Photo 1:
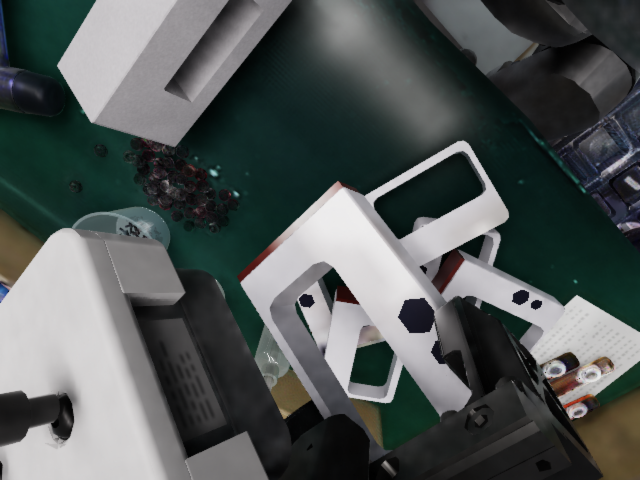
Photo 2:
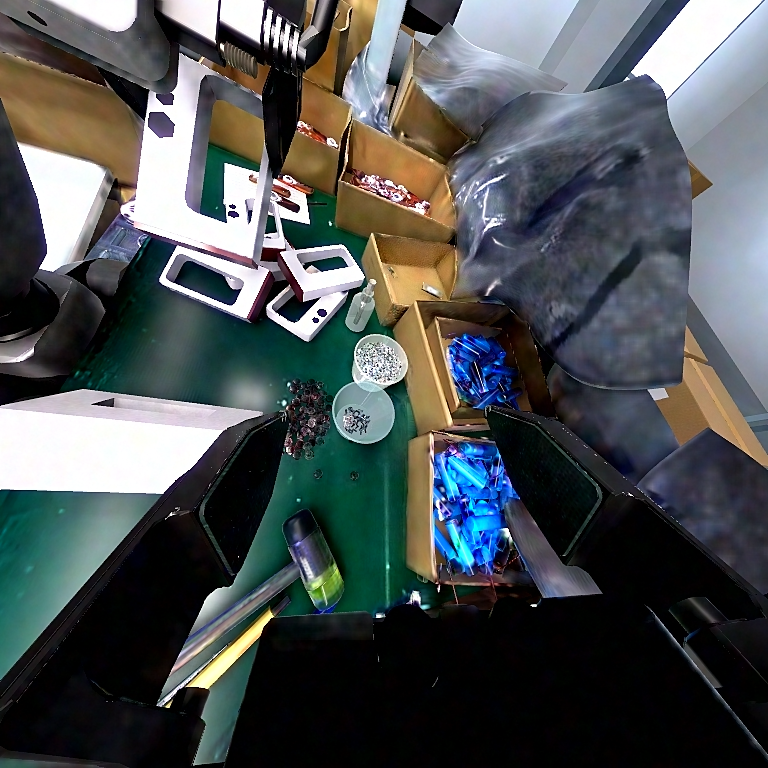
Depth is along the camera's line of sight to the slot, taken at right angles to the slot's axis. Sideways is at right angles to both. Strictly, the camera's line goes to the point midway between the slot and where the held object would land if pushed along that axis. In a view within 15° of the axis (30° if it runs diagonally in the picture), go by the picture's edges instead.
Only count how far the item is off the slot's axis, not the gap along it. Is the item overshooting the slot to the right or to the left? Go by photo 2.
right
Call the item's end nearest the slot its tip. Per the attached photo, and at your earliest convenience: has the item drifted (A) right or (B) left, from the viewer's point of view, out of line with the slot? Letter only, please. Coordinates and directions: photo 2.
A
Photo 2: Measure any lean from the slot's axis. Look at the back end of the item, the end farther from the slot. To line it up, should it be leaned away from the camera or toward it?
Away
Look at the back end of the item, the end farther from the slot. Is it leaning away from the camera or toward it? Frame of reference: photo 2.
Toward it
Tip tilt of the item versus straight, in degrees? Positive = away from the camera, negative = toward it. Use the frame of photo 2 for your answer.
+4°
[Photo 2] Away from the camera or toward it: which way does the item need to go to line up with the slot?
away
